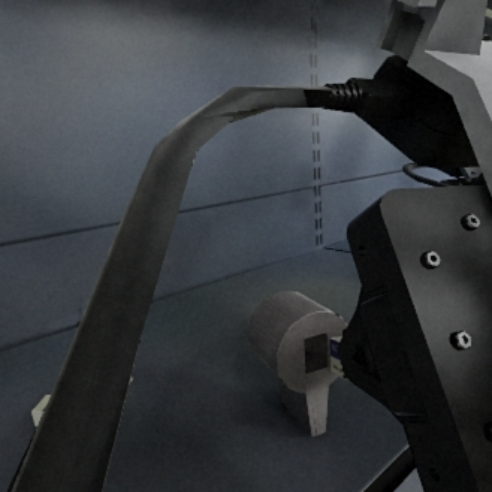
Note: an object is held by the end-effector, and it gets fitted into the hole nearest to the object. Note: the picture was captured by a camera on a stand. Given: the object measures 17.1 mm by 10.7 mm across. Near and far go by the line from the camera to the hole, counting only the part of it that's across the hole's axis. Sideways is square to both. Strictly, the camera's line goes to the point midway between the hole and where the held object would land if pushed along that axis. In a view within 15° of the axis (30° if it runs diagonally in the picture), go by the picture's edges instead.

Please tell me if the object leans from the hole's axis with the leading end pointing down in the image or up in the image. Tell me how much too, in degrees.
Down, 6°
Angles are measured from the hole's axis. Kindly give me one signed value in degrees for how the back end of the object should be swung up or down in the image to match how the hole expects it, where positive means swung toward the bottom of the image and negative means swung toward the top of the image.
+6°
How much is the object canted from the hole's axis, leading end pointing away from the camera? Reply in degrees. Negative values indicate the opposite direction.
+7
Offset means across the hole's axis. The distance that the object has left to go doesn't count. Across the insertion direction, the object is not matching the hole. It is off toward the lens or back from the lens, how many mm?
Back from the lens, 8.0 mm.
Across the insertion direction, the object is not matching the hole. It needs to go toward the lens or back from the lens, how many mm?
Toward the lens, 8.0 mm.
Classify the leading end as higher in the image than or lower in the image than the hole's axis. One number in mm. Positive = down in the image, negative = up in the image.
-6.8
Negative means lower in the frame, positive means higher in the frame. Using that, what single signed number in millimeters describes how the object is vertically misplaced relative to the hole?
+6.8 mm
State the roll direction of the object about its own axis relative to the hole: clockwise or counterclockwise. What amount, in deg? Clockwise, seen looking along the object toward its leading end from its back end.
Clockwise, 6°
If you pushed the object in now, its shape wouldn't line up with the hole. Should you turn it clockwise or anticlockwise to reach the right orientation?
Turn it anticlockwise.
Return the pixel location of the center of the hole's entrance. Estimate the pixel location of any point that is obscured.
[316, 353]
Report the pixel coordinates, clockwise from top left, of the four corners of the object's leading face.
[329, 337], [347, 334], [348, 368], [330, 371]
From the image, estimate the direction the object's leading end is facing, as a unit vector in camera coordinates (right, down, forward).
[-0.32, -0.06, 0.95]
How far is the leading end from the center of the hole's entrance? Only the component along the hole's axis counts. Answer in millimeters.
4.2 mm
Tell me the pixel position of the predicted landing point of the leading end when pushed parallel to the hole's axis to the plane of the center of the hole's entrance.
[334, 349]
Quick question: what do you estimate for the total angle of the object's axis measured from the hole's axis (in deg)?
10°
